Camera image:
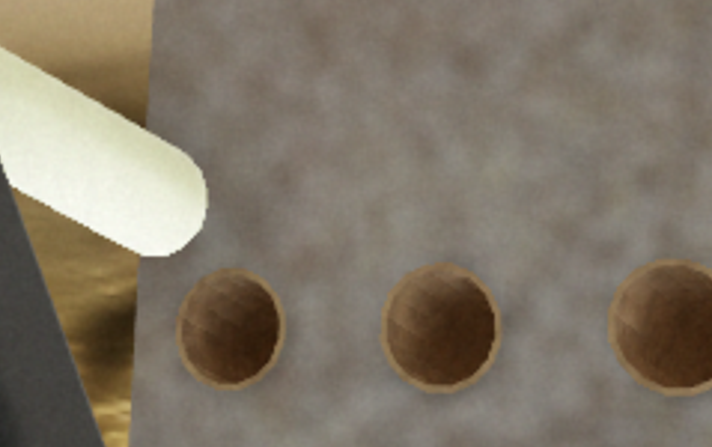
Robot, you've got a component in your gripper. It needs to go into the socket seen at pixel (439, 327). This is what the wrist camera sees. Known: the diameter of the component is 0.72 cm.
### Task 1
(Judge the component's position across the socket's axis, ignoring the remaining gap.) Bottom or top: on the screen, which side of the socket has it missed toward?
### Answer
top

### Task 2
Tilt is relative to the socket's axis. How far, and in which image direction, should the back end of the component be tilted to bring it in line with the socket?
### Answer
2° to the right

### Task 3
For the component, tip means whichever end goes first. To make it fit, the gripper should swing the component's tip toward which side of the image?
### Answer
Left

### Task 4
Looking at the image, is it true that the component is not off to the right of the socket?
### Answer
Yes

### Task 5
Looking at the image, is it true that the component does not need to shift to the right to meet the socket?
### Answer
No
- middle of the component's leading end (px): [173, 210]
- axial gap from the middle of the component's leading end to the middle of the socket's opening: 21.0 mm
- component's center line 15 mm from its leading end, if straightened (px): [61, 140]
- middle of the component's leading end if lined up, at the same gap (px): [308, 241]
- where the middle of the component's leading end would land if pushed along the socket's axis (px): [310, 295]
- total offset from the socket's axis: 10.0 mm
